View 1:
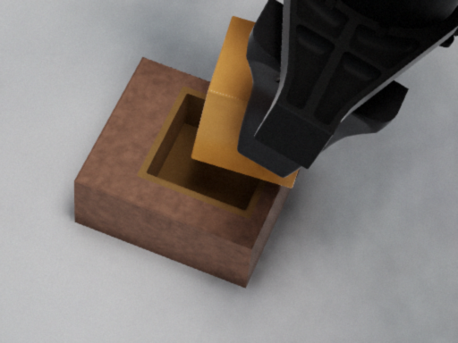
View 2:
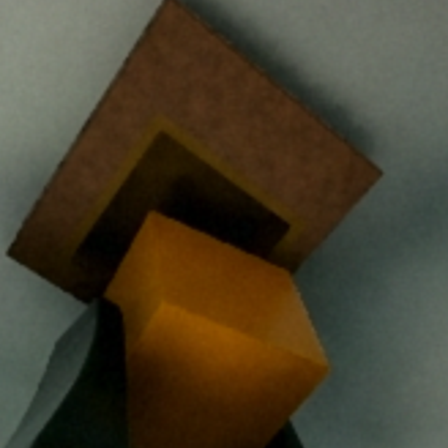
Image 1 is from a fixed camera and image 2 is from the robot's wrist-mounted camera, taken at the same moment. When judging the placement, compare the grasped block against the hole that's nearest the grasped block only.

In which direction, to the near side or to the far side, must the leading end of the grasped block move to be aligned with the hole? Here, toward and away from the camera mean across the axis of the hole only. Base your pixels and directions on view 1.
near side
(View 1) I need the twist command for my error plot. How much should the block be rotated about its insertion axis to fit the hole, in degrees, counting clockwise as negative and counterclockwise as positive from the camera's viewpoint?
-8°
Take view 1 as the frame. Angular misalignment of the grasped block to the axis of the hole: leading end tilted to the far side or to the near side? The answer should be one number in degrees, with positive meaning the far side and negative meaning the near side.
-6
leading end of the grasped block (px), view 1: (252,135)
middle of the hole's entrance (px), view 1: (215,150)
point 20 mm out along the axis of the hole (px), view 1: (218,121)
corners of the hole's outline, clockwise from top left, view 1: (187,93), (284,129), (245,210), (145,172)
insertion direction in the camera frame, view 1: [-0.07, 0.54, 0.84]
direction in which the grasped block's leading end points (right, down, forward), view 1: [-0.18, 0.61, 0.77]
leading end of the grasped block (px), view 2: (183,302)
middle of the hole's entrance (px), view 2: (178,244)
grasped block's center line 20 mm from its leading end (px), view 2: (191,348)
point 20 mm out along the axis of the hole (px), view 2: (181,275)
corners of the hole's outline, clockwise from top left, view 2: (161,127), (292,226), (193,341), (68,261)
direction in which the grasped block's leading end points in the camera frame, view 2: [-0.06, -0.62, 0.78]
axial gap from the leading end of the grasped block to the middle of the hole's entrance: 4.2 mm
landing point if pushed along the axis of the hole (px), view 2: (183,295)
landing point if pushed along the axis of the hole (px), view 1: (251,141)
